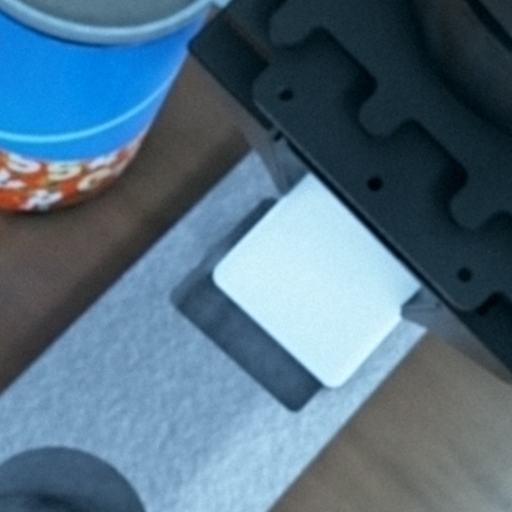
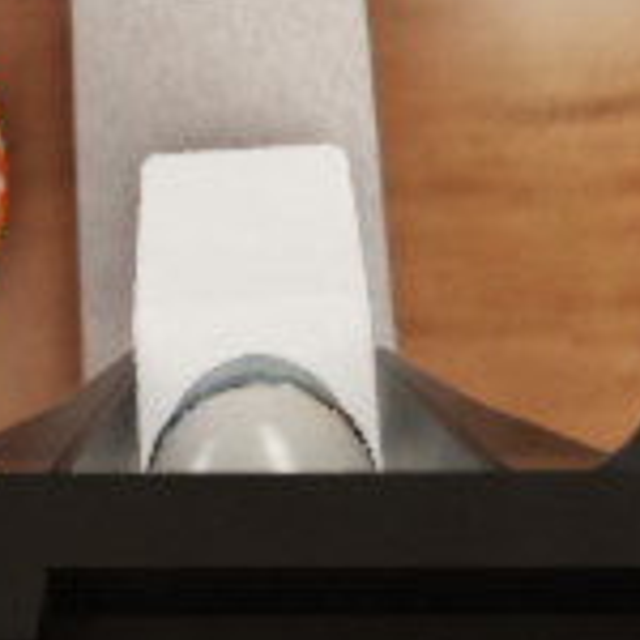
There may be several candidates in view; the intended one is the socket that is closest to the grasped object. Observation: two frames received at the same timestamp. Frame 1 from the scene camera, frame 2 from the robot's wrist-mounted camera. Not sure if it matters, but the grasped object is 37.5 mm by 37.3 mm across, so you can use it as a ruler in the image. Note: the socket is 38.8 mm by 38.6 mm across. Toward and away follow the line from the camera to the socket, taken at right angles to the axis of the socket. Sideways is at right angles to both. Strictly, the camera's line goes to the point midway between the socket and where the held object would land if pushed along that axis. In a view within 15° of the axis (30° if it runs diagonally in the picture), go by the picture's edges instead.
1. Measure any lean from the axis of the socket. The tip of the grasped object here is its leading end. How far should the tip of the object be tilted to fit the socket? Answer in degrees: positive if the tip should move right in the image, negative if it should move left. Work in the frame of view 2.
+2.2°
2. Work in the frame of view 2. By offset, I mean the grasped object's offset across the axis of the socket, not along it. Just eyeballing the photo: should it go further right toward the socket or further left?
It should go further left.
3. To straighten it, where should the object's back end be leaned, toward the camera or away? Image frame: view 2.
It should be leaned toward the camera.
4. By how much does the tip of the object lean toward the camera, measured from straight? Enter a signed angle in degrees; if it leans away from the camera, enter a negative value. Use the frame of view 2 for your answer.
4.1°
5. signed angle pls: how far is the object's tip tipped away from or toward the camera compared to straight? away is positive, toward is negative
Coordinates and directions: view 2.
-4.1°
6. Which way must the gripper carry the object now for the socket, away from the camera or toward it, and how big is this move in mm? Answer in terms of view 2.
Away from the camera, 9.4 mm.
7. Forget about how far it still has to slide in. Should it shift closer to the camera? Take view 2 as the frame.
No
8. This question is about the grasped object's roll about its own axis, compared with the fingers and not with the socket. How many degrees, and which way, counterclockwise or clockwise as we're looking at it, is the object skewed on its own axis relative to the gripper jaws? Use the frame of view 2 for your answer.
3.1 degrees counterclockwise
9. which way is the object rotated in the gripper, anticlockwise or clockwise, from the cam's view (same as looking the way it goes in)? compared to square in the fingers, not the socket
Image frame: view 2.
anticlockwise
